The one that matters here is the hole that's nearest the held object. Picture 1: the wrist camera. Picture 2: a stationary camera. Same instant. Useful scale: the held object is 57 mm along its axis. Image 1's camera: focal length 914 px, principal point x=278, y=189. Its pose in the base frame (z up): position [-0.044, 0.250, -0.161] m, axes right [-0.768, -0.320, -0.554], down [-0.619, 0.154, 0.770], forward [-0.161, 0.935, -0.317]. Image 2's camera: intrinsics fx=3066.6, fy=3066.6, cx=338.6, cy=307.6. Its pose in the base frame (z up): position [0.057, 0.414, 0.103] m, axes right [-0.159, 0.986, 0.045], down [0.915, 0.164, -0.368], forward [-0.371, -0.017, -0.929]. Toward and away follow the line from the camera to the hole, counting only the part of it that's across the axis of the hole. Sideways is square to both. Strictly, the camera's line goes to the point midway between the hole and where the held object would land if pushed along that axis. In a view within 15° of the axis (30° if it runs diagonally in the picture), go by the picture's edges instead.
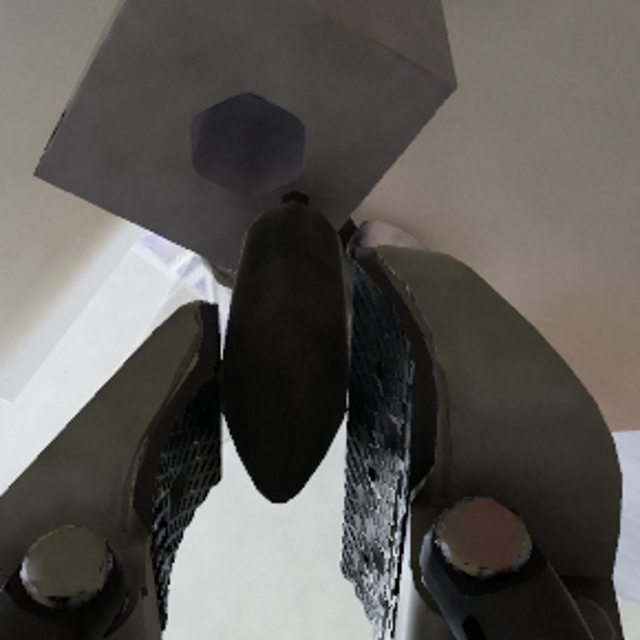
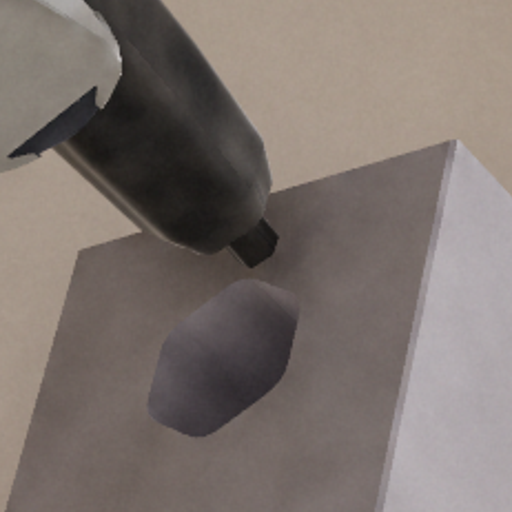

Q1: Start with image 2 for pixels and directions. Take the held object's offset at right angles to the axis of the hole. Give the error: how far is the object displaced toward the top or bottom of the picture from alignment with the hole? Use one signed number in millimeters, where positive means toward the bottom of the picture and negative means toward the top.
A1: -11 mm
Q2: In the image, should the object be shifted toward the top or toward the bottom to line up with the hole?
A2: Toward the bottom
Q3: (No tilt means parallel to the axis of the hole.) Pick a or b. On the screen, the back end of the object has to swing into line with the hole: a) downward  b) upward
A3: a
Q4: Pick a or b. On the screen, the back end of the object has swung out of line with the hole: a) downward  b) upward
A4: b
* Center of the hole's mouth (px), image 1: x=248, y=147
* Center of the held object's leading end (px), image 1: x=295, y=203
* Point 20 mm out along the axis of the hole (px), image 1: x=236, y=219
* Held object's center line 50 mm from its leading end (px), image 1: x=280, y=449
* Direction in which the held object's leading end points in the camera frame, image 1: [0.05, -0.64, 0.76]
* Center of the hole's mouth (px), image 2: x=222, y=356
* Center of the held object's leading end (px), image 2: x=257, y=248
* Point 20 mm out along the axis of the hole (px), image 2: x=111, y=254
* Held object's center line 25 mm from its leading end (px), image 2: x=131, y=105
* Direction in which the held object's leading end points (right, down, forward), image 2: [0.52, 0.60, 0.61]
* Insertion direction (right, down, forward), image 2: [0.57, 0.55, 0.61]
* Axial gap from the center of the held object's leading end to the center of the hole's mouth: 3 mm
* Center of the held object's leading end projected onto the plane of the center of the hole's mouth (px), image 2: x=272, y=262
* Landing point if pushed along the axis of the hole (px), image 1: x=295, y=193
